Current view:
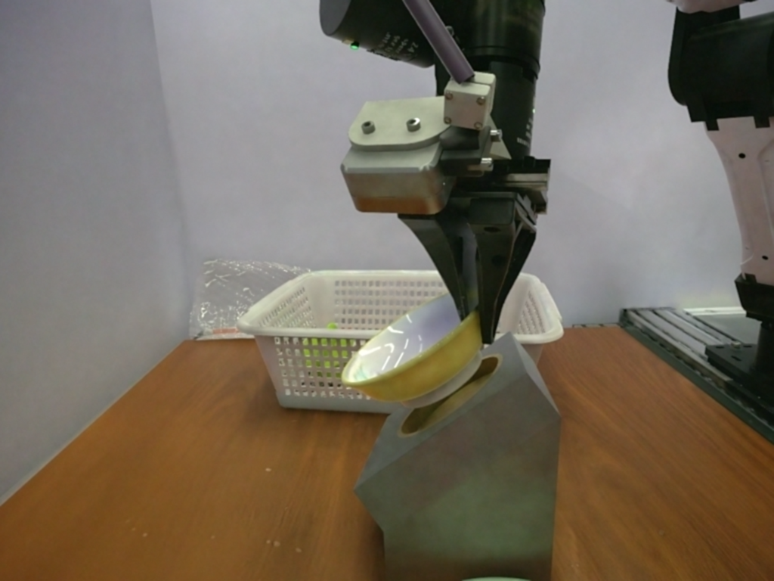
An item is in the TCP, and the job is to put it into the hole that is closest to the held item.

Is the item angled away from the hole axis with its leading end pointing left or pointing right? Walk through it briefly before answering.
Leading end at [441, 378]
30 mm back along its center line: [419, 344]
If it were straight, that would be at [416, 345]
The difference has a component of 2.9 px right
At about 1.38 px/mm, that's 2.9 / 1.38 = 2.1 mm
Its tail end leans asin(2.1 / 30) = 4° that way, so its leading end points left
Answer: left

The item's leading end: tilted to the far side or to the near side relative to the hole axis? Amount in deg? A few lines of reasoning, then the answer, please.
If it were straight, the item would be seen about 79° from end-on
It's seen about 69° from end-on
Its tail end leans 79 - 69 = 10° to the near side, so its leading end points to the far side
Answer: far side, 10°
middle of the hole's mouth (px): [448, 393]
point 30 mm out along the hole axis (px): [424, 361]
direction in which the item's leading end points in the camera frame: [0.54, 0.83, 0.16]
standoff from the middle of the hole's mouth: 13.1 mm
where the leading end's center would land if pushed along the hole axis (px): [452, 392]
